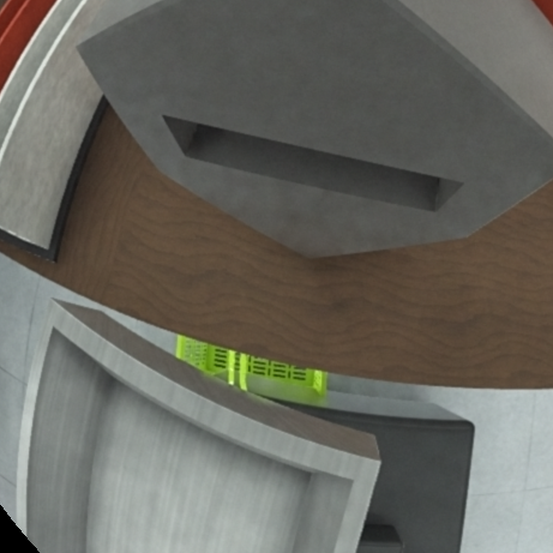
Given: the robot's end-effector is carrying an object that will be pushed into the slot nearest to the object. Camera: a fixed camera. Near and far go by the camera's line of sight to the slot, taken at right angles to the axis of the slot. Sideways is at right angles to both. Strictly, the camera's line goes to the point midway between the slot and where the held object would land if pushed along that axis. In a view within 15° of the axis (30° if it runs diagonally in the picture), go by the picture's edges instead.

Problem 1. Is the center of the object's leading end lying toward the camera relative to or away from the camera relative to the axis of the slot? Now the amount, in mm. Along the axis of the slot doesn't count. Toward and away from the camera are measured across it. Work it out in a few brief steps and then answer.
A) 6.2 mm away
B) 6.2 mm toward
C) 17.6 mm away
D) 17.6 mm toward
Leading end at (203, 382), slot at (306, 168)
Gap along the axis ≈ 44.3 mm
Pushed straight in, it lands at (256, 140)
Its miss has a component of 12.6 px toward the camera
Scale that way ≈ 2.03 px/mm
Offset = 12.6 / 2.03 = 6.2 mm
So: B
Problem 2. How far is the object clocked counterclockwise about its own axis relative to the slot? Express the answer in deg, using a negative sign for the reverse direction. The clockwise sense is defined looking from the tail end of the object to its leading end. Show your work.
Across its leading end, its midline runs from (77, 304) to (378, 446)
Matched to the slot, that would run from (68, 301) to (376, 441)
So it's rolled about 6° counterclockwise
So: 6
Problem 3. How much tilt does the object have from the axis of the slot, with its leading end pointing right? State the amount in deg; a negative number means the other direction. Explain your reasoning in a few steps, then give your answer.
Leading end at (203, 382)
20 mm back along its center line: (179, 481)
If it were straight, that would be at (198, 488)
The difference has a component of 19.9 px left
At about 5.81 px/mm, that's 19.9 / 5.81 = 3.4 mm
Its tail end leans asin(3.4 / 20) = 10° that way, so its leading end points right
So: 10
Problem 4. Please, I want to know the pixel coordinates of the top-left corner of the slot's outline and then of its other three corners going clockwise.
(160, 114), (465, 182), (435, 212), (185, 156)
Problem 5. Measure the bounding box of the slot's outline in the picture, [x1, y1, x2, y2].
[160, 114, 465, 212]
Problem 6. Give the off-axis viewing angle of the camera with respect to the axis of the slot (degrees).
67°
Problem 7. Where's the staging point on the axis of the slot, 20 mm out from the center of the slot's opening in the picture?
(285, 263)
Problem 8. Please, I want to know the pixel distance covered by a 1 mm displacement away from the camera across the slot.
1.9
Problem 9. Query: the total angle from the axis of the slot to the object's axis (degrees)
10°
